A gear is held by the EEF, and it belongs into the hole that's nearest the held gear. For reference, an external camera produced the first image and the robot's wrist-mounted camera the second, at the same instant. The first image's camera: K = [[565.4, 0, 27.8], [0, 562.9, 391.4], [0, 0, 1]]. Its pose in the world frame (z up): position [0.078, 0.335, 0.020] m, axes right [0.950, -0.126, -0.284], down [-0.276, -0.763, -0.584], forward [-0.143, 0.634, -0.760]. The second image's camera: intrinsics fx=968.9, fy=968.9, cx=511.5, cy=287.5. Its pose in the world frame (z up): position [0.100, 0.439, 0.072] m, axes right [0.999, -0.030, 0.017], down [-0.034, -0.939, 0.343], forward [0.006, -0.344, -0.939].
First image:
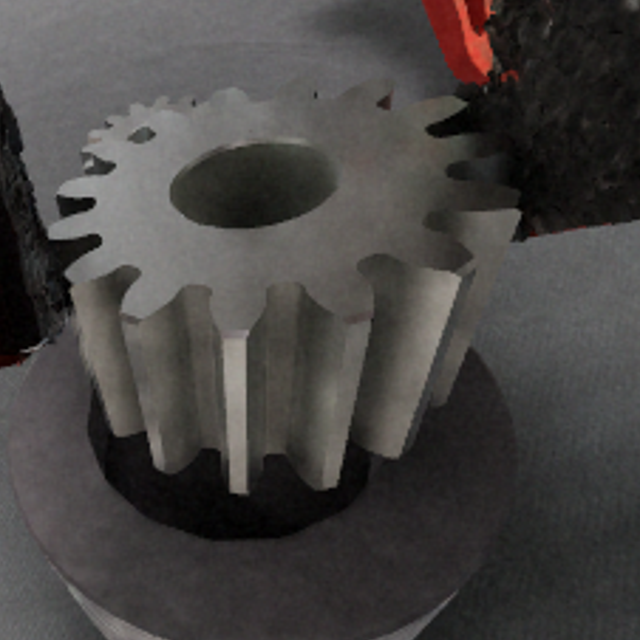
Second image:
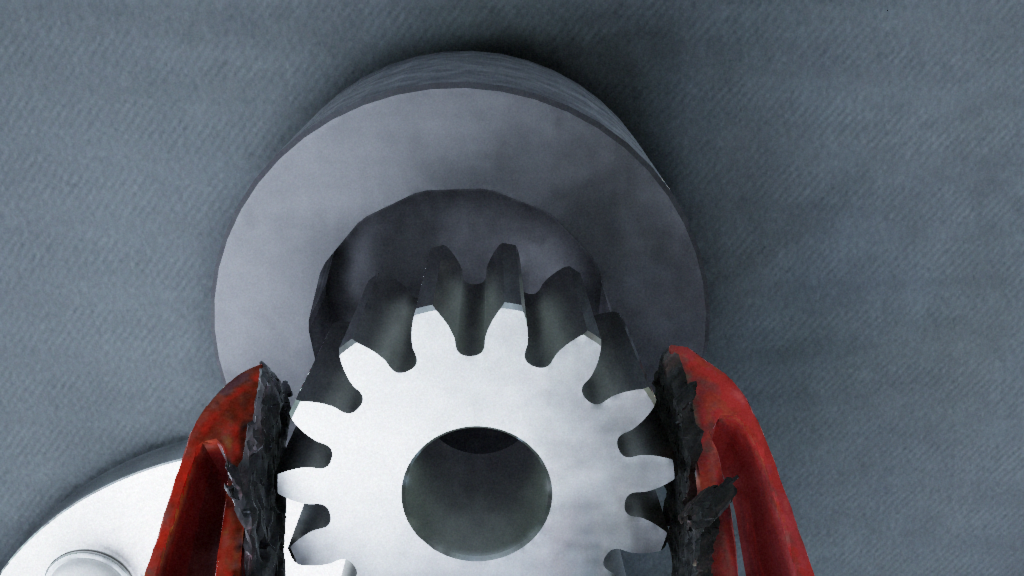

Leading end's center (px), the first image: (251,353)
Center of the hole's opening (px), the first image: (225,407)
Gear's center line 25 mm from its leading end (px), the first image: (251,181)
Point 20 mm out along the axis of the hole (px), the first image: (222,319)
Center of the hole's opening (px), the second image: (461,335)
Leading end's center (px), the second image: (479,399)
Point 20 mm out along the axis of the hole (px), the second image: (456,398)
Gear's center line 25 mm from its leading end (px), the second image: (477,494)
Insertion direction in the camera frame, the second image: [-0.02, -0.34, 0.94]
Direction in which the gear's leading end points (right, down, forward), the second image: [-0.02, -0.29, 0.96]
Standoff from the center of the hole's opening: 15 mm
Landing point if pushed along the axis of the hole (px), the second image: (481,352)
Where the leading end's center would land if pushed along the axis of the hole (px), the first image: (250,416)

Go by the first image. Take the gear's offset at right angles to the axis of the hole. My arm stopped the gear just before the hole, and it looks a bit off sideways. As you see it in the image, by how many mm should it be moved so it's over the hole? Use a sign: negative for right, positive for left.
+4 mm

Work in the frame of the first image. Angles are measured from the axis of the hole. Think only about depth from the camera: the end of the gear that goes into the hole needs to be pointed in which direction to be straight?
Away from the camera

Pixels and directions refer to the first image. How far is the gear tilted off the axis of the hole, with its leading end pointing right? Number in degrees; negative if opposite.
1

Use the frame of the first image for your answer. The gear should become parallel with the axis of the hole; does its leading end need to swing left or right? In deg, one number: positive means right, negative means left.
-1

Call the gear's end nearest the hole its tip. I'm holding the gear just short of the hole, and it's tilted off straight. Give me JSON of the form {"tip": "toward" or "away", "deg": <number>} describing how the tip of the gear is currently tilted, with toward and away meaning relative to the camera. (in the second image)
{"tip": "away", "deg": 3}

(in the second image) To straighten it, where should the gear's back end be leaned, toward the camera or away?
It should be leaned away from the camera.
